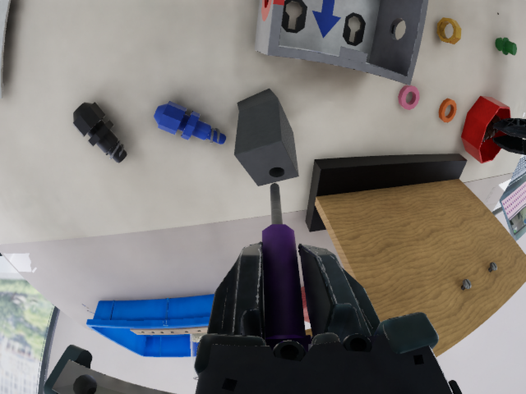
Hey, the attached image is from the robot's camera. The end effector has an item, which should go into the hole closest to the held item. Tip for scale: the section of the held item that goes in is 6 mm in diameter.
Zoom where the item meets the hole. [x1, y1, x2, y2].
[220, 150, 320, 250]
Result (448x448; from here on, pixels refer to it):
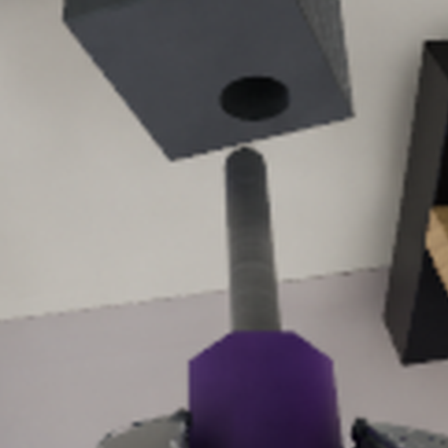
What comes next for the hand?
Tilt the item's back end 17.6 degrees to the far side, pivoting on its leading end. Shift the item 2.0 mm right. Then slide it straight in.
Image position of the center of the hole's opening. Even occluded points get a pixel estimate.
[255, 99]
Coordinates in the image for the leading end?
[244, 155]
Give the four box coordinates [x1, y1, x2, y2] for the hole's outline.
[219, 76, 291, 120]
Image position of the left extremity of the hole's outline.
[219, 100]
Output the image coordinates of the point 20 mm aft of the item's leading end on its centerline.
[250, 248]
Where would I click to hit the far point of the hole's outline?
[256, 120]
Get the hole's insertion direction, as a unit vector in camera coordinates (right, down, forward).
[0.00, -0.84, 0.54]
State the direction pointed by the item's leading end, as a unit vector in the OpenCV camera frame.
[0.00, -0.64, 0.77]
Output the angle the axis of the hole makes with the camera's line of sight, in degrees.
51.4
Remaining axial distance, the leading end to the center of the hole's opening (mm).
10.2 mm
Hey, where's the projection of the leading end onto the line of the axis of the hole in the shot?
[257, 154]
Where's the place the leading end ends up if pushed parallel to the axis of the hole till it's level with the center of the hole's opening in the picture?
[242, 99]
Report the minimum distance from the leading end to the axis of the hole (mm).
2.0
